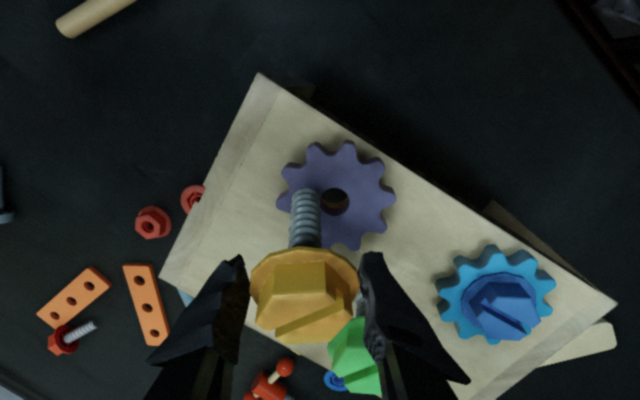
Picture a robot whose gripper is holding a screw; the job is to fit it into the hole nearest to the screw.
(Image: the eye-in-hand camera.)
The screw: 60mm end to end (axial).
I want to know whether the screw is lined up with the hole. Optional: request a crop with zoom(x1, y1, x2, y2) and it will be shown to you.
zoom(240, 140, 380, 280)
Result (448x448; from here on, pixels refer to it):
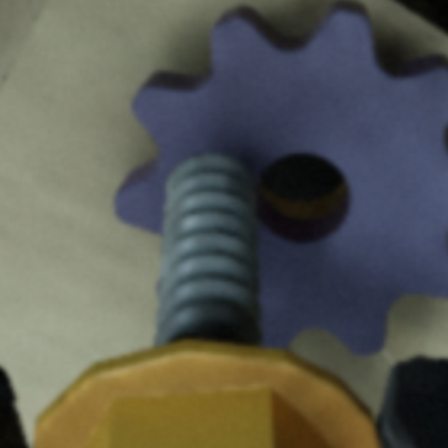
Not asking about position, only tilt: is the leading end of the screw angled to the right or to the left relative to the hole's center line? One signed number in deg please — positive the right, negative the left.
-10
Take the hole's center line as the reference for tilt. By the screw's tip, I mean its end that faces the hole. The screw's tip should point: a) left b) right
b
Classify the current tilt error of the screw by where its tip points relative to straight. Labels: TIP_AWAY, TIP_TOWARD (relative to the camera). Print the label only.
TIP_TOWARD
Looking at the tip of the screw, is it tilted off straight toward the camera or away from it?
Toward
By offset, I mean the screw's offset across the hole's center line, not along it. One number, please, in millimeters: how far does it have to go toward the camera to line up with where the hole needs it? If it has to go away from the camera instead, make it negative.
-1.2 mm
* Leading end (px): (214, 181)
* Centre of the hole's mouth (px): (302, 198)
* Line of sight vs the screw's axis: 36°
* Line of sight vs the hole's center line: 22°
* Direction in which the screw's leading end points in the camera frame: [-0.03, -0.60, 0.80]
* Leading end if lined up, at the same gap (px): (300, 211)
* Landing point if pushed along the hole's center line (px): (219, 169)
